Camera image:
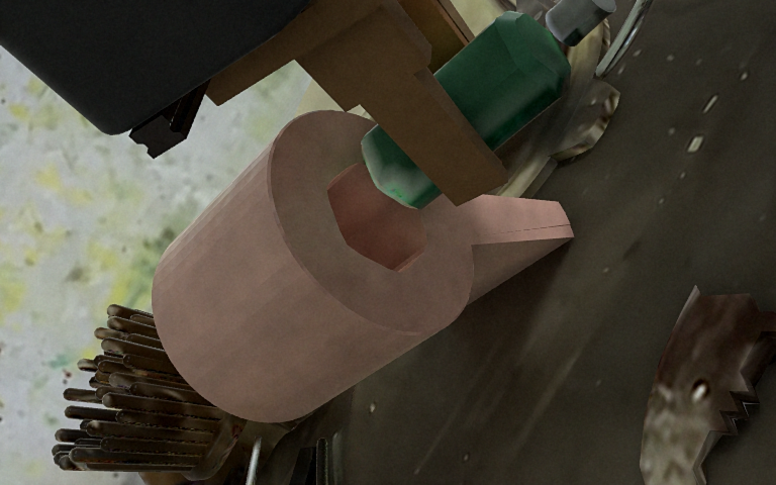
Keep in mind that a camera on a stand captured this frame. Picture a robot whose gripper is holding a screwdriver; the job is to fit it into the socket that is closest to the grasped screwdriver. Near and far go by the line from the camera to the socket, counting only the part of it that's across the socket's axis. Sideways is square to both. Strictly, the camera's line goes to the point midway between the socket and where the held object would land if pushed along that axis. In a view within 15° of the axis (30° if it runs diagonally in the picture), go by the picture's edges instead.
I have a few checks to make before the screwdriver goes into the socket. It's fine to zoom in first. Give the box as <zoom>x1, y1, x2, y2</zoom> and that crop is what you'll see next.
<zoom>240, 0, 630, 390</zoom>
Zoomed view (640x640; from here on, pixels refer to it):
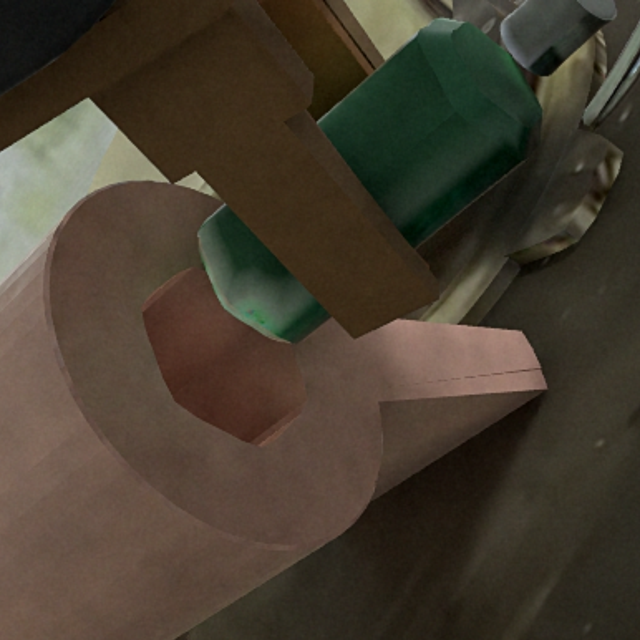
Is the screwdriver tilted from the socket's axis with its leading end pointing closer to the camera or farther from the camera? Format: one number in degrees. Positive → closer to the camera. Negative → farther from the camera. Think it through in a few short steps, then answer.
If it were straight, the screwdriver would be seen about 53° from end-on
It's seen about 58° from end-on
Its back end leans 58 - 53 = 5° farther from the camera, so its leading end points closer to the camera
=> +5
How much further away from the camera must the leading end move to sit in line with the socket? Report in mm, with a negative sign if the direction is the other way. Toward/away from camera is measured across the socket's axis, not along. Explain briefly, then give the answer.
Leading end at x=248, y=286, socket at x=227, y=354
Gap along the axis ≈ 6.4 mm
Pushed straight in, it lands at x=222, y=308
Its miss has a component of 26.0 px farther from the camera
Scale that way ≈ 4.16 px/mm
Offset = 26.0 / 4.16 = 6.2 mm
=> -6.2
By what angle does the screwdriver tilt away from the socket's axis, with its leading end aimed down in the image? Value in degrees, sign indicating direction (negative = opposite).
0
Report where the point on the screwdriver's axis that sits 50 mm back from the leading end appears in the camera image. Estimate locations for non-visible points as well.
x=497, y=73
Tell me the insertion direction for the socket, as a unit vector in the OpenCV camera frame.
[-0.61, 0.47, 0.64]
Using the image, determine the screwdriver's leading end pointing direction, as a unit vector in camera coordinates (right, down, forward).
[-0.64, 0.51, 0.57]
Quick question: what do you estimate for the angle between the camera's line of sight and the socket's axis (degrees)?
51°
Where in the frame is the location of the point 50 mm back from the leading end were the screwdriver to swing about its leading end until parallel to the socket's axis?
x=488, y=83
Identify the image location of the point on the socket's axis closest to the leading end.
x=253, y=333
